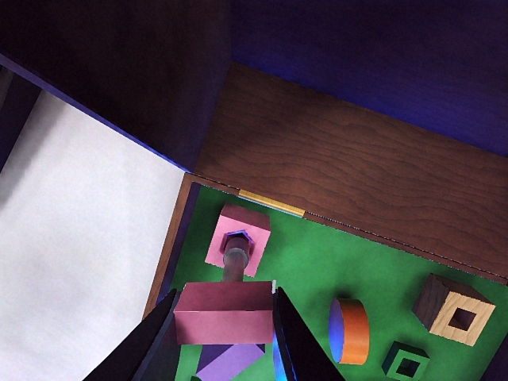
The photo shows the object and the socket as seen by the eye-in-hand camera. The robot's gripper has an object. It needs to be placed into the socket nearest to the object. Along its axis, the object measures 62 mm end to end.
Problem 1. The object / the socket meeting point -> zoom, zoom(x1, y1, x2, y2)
zoom(190, 210, 290, 310)
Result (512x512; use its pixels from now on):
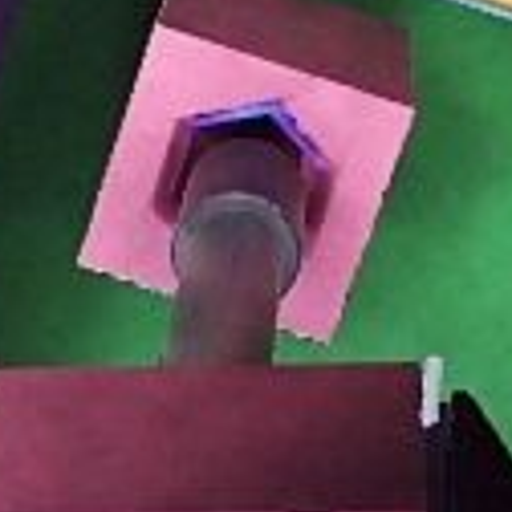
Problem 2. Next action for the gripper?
It's lined up and straight, so slide it straight in.
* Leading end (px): x=246, y=193
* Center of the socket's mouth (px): x=243, y=189
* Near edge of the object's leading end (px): x=256, y=138
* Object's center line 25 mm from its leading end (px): x=225, y=313
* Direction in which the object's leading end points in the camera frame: [0.02, -0.21, 0.98]
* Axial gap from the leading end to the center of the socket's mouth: 1.0 mm
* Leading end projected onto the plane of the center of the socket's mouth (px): x=247, y=189
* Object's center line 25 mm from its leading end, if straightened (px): x=224, y=316
